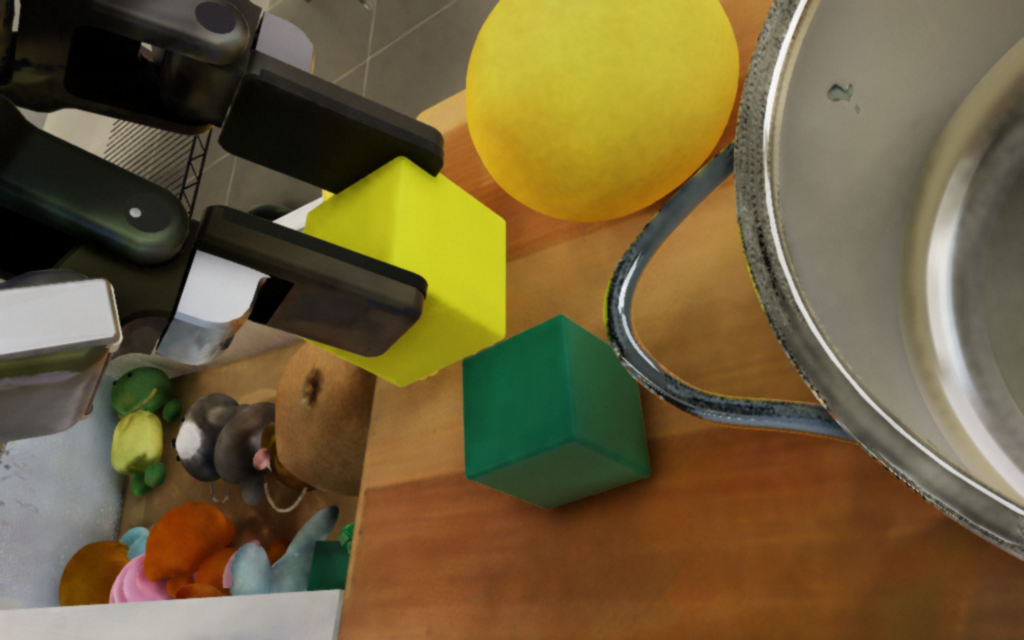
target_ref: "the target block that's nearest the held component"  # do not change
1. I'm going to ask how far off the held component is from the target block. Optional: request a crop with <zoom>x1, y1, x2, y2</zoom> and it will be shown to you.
<zoom>320, 160, 780, 620</zoom>
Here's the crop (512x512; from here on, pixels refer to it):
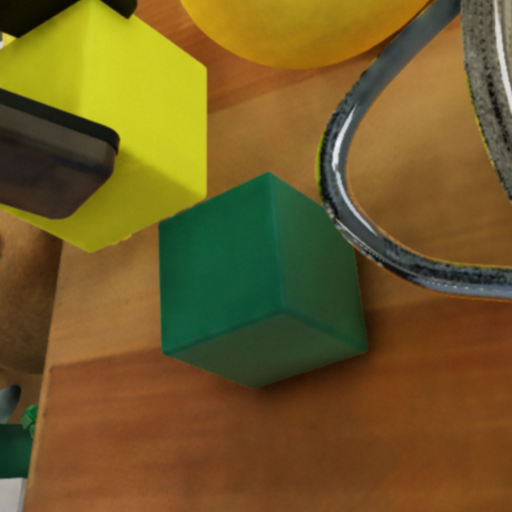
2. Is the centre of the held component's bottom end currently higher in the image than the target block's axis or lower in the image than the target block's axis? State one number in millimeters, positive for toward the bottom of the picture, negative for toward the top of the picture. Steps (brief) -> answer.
Leading end at (150, 161), target block at (214, 261)
Gap along the axis ≈ 18.2 mm
Pushed straight on, it lands at (212, 197)
Its miss has a component of 55.9 px toward the top of the picture
Scale that way ≈ 5.17 px/mm
Offset = 55.9 / 5.17 = 10.8 mm
So: -10.8
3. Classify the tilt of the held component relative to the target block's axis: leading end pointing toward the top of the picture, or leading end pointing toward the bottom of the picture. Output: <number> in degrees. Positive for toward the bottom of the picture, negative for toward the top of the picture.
+1
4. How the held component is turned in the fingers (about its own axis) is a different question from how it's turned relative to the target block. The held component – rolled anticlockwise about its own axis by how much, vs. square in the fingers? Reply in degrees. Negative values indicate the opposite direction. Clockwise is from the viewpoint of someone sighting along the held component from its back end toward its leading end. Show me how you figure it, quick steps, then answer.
Across its leading end, its midline runs from (147, 229) to (152, 98)
Square in the fingers, that would run from (142, 231) to (157, 96)
So it's rolled about 5° anticlockwise
So: +5
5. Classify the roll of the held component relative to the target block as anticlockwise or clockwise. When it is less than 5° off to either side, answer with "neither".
neither
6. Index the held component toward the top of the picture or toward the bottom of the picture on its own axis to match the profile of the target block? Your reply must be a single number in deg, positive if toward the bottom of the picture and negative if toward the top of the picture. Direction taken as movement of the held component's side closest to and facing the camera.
-1
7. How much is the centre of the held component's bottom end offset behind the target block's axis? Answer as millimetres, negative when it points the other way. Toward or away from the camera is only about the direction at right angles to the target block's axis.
+8.9
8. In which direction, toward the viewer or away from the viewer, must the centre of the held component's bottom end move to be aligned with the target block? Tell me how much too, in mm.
8.9 mm toward
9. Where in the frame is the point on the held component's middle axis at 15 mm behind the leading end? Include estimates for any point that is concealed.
(89, 125)
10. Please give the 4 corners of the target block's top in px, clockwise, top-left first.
(154, 221), (269, 167), (283, 309), (158, 356)
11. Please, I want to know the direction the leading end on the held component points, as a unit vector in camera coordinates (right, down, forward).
[0.66, 0.41, 0.62]
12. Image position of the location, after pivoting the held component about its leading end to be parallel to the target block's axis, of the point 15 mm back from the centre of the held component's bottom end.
(92, 127)
